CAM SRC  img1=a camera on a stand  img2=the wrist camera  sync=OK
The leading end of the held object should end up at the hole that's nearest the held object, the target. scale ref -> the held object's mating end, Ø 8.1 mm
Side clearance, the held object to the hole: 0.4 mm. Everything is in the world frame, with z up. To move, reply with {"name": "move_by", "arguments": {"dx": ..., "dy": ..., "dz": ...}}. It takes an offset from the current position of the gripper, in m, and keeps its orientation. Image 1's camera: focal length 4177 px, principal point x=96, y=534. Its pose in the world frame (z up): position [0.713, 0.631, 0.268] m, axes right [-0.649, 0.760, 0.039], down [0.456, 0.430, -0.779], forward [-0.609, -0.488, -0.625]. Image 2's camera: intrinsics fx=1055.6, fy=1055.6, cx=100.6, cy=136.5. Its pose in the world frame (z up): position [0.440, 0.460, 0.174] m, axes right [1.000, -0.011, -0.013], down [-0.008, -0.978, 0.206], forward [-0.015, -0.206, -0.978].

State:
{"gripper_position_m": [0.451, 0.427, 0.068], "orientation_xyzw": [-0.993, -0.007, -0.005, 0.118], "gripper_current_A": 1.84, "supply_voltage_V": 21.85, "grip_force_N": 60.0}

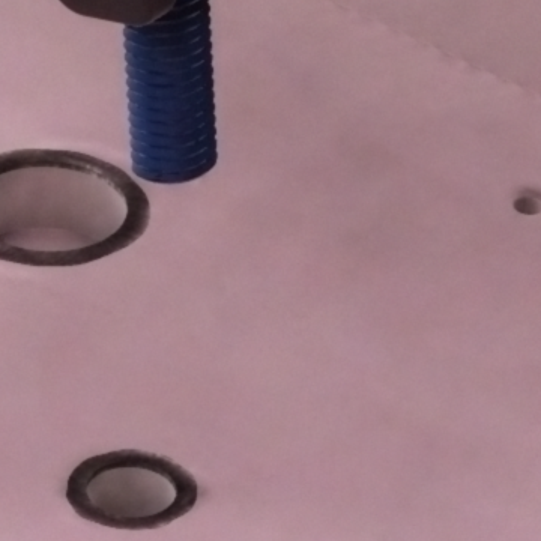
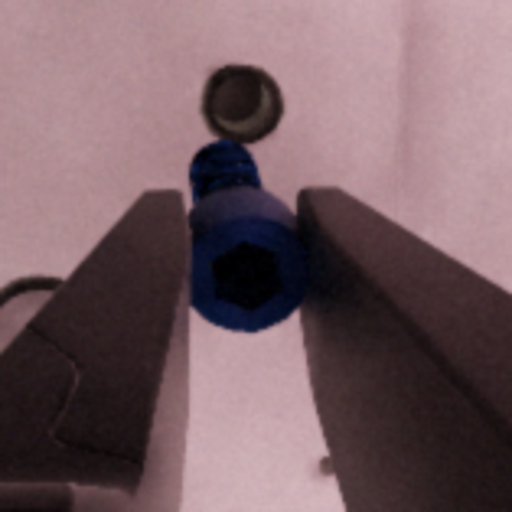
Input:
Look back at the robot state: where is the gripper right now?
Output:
[0.451, 0.427, 0.068]
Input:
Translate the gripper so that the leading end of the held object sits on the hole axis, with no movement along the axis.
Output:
{"name": "move_by", "arguments": {"dx": 0.006, "dy": 0.002, "dz": 0.000}}
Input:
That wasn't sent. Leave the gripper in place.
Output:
{"name": "move_by", "arguments": {"dx": 0.000, "dy": 0.000, "dz": 0.000}}
